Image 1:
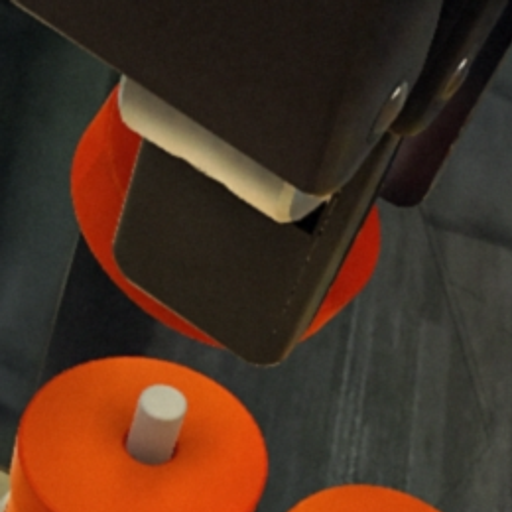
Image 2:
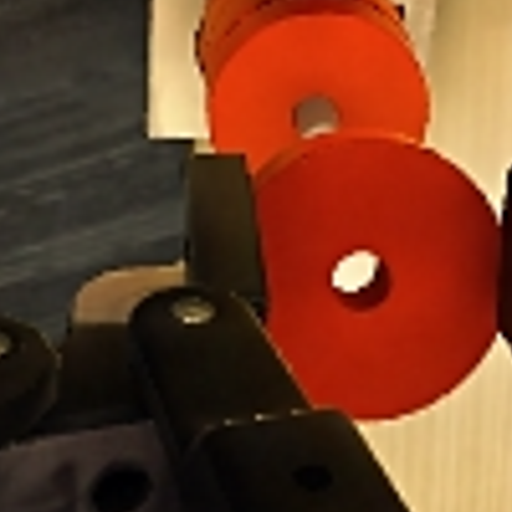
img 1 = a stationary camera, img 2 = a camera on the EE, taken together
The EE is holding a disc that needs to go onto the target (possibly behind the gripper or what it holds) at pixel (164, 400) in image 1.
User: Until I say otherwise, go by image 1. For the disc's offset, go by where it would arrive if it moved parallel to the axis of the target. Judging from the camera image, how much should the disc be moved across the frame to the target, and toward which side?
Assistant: 0.6 mm toward the right
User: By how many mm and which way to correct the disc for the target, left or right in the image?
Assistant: 0.6 mm right
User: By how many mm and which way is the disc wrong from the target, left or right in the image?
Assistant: 0.6 mm left
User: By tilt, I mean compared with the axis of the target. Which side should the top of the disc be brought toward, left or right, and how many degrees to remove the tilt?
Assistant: Left, 16°
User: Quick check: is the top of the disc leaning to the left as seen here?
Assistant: No.
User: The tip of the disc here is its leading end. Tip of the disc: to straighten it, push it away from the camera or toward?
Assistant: Toward
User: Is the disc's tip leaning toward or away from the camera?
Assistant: It's leaning away from the camera.
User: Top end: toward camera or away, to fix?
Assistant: away
